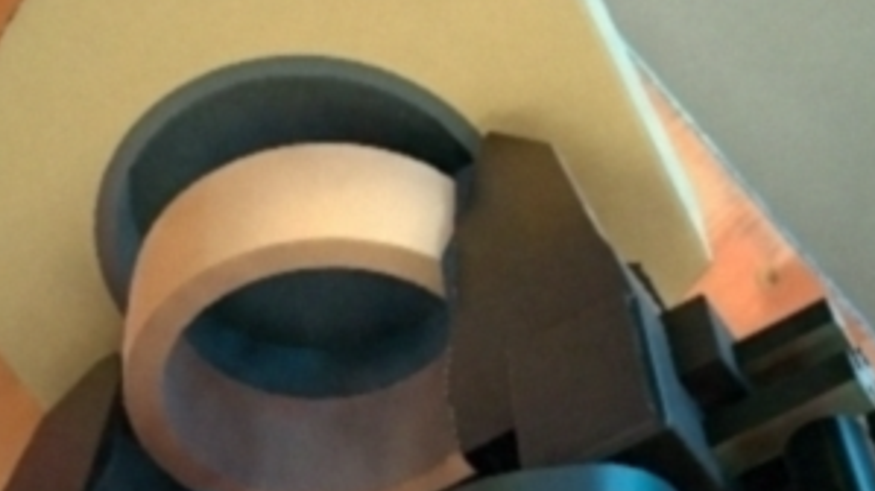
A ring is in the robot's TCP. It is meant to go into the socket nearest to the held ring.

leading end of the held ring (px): (324, 291)
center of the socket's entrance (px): (309, 245)
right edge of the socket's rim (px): (498, 266)
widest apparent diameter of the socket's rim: 386 px
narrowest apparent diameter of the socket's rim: 320 px
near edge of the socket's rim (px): (328, 76)
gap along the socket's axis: 5.2 mm
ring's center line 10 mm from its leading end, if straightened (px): (318, 347)
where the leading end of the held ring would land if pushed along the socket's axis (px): (327, 264)

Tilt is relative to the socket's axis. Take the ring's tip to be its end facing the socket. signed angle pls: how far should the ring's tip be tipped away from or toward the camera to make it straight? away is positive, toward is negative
+6°

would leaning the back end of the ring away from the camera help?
no

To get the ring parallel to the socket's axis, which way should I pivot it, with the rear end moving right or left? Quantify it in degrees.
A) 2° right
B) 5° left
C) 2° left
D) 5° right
B

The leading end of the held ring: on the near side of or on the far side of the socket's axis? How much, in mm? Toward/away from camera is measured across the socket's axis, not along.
far side, 2.2 mm

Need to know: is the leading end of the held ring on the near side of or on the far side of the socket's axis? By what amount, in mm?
far side, 2.2 mm
